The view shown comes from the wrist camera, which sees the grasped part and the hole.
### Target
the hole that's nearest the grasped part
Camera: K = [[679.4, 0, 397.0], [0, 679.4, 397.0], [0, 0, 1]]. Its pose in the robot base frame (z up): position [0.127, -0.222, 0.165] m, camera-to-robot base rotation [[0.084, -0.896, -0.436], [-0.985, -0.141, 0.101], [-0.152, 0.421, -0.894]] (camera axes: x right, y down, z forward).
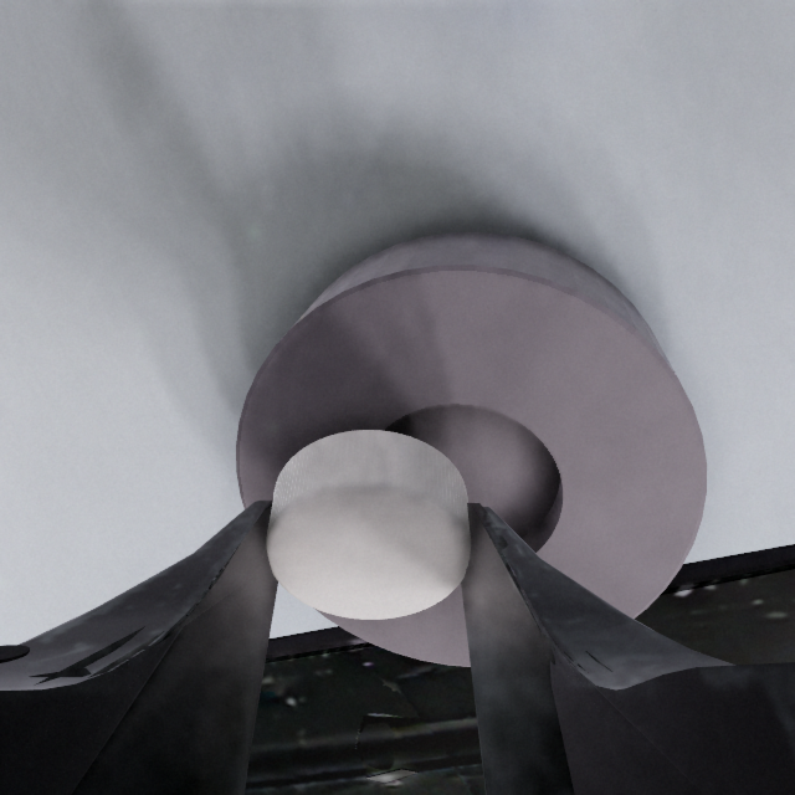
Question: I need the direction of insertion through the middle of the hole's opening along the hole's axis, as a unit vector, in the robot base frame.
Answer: [0.00, 0.00, -1.00]

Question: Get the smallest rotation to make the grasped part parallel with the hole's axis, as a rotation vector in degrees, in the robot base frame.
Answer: [-10, 11, 0]

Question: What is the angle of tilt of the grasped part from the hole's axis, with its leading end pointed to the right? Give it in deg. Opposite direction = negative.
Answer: -10

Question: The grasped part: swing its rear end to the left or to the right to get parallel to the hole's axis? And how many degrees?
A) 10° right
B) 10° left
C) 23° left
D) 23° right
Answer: B

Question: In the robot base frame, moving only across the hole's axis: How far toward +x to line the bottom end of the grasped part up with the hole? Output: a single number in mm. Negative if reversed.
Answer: 0.3

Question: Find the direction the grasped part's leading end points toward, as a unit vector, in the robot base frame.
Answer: [0.19, 0.16, -0.97]

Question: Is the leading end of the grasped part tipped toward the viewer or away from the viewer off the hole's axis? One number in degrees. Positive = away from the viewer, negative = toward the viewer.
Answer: -10

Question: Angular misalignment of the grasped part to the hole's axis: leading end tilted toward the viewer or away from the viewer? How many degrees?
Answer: toward, 10°

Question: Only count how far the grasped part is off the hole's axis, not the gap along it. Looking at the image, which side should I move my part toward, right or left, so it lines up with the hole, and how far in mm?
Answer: Right, 18.9 mm

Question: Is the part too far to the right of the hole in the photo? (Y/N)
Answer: N

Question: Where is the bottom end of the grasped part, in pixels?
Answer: [371, 503]

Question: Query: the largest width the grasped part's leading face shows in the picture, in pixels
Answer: 193 px

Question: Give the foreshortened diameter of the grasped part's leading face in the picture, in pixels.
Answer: 137 px

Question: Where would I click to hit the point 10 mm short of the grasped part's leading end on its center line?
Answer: [369, 538]

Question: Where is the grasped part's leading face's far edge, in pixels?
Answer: [357, 565]

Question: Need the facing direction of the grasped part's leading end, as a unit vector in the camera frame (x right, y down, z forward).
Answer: [0.00, -0.60, 0.80]

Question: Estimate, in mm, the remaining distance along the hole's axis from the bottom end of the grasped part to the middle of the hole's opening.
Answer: 8.1 mm

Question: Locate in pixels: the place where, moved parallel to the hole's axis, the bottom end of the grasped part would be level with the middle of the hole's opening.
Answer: [377, 484]

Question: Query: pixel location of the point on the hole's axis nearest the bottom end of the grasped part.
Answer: [456, 516]

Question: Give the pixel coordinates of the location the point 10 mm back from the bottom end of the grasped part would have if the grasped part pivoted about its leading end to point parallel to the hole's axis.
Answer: [362, 530]

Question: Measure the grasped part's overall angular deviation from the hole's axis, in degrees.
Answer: 14°
